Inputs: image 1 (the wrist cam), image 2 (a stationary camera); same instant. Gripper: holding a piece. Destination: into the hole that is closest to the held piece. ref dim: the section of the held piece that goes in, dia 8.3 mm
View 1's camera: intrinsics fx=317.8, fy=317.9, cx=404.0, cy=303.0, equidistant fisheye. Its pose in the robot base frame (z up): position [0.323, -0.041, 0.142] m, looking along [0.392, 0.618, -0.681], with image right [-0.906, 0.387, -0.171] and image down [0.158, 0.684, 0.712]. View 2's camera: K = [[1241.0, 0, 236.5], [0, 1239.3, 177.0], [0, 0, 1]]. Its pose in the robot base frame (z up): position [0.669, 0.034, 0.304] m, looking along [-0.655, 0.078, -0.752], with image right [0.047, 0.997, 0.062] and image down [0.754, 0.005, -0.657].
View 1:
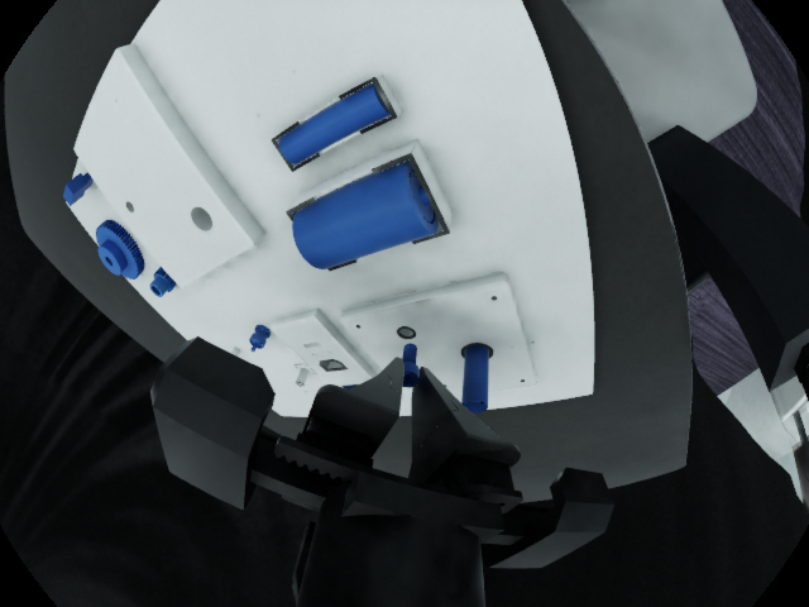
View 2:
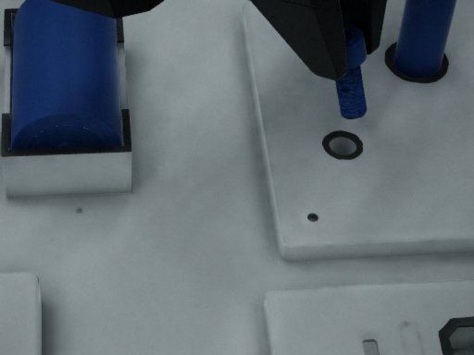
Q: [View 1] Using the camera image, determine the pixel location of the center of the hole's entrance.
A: [406, 333]

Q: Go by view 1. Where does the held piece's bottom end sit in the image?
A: [410, 348]

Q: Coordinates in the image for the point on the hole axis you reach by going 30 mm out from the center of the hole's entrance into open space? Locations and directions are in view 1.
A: [397, 372]

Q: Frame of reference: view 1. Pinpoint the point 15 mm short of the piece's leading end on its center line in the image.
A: [408, 364]

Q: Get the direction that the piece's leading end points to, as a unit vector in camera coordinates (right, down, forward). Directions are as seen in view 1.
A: [0.08, -0.49, 0.87]

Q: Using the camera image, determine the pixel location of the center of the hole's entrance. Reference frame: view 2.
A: [342, 145]

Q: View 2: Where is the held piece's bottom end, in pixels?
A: [354, 112]

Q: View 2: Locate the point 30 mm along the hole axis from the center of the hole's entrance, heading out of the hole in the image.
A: [355, 77]

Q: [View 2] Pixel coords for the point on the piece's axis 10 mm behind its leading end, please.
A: [350, 86]

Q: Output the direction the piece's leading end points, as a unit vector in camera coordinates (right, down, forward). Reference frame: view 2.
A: [0.18, 0.77, 0.61]

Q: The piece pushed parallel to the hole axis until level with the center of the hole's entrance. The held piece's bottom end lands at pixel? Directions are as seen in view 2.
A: [349, 136]

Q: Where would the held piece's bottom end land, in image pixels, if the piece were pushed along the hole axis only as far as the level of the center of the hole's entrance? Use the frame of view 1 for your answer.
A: [413, 334]

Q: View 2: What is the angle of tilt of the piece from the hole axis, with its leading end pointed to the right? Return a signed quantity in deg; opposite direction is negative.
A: 16

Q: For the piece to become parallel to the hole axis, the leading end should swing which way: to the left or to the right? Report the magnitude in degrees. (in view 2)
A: 16° left

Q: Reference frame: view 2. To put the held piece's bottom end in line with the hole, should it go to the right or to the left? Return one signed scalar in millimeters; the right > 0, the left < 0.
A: -1.5

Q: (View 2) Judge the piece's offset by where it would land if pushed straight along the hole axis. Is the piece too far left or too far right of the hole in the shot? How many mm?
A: Right, 1.5 mm

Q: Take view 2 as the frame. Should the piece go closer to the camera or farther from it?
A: Closer

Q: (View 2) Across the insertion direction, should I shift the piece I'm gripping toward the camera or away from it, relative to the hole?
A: I should shift it toward the camera.

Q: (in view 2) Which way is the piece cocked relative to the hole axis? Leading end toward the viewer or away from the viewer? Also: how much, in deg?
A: 8° toward

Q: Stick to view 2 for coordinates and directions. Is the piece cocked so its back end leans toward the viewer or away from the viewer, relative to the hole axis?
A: away
